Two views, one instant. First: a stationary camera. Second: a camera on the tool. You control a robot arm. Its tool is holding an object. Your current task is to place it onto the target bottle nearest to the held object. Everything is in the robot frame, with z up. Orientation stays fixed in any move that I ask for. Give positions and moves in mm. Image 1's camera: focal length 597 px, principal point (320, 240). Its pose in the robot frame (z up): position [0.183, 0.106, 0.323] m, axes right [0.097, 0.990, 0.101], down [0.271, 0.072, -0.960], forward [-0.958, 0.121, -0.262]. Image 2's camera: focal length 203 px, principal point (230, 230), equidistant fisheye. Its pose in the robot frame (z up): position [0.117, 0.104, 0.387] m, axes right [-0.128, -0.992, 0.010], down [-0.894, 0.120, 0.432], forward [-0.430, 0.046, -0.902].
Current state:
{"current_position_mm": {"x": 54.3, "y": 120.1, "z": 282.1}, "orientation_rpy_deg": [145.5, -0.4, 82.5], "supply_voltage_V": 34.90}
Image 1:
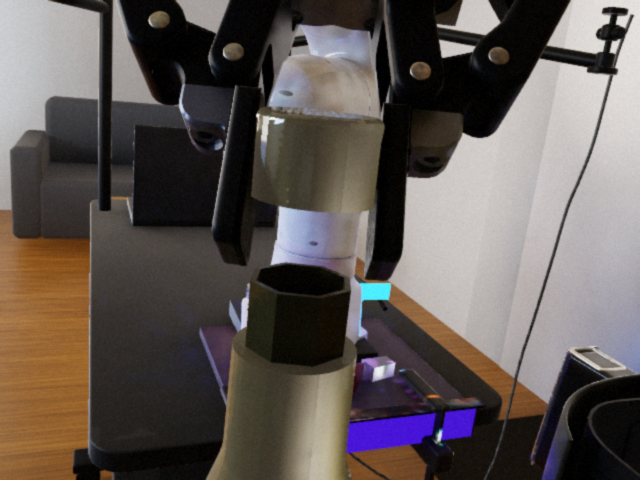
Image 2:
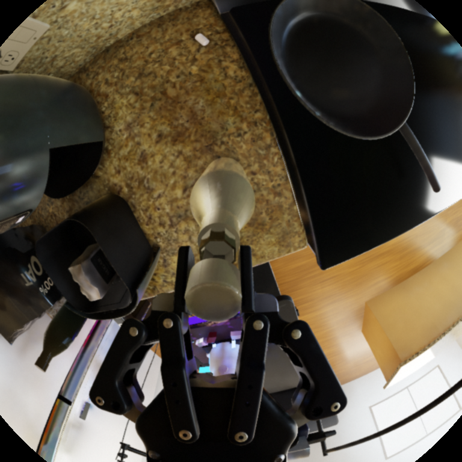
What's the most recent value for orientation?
[145.5, -0.4, 82.5]
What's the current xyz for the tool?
{"x": 54.3, "y": 120.1, "z": 282.1}
